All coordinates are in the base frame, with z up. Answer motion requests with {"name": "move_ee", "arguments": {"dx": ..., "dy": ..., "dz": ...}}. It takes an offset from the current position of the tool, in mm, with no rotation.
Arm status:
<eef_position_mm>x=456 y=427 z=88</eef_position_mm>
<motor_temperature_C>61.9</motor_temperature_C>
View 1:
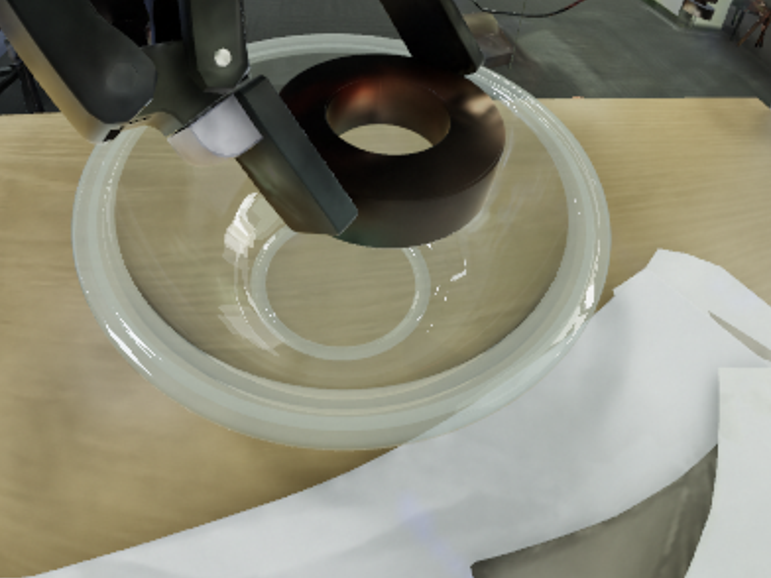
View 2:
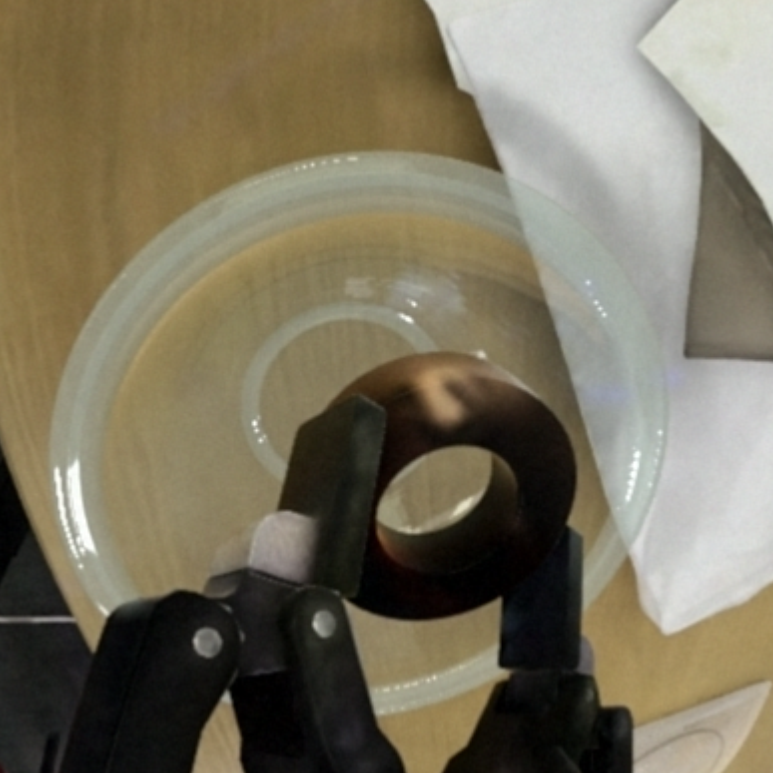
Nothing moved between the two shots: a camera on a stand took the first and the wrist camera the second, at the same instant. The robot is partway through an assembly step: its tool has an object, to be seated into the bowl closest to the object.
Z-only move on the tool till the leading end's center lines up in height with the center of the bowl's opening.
{"name": "move_ee", "arguments": {"dx": 0, "dy": 0, "dz": -4}}
